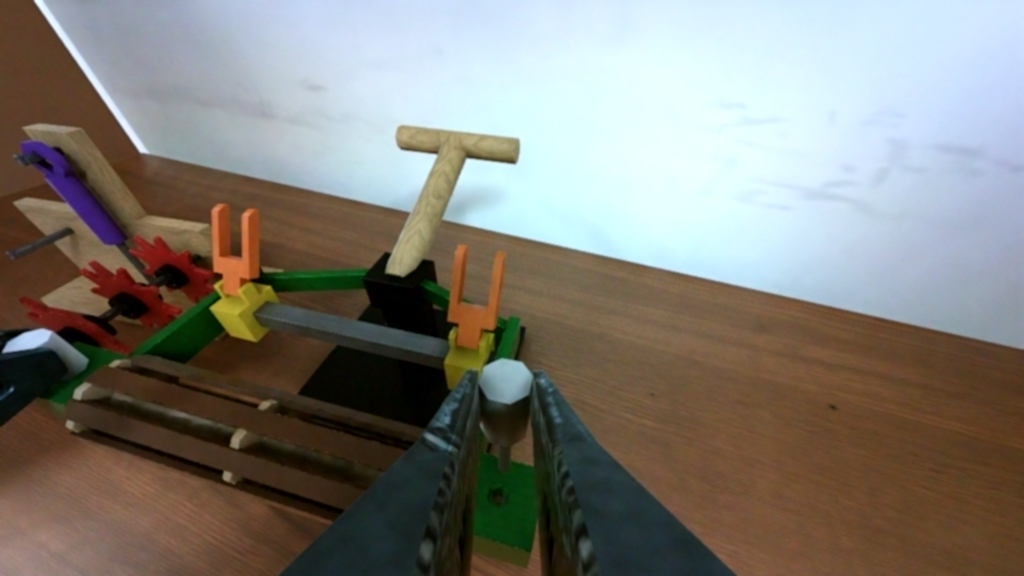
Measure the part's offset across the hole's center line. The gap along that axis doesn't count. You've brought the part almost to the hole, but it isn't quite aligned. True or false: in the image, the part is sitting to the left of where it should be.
False
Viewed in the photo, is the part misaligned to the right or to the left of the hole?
Right
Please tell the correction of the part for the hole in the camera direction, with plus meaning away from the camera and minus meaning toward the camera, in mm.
-3.8 mm
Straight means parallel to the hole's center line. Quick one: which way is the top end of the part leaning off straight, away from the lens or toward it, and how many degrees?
Away from the lens, 3°
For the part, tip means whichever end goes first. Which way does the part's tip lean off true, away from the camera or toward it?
Toward
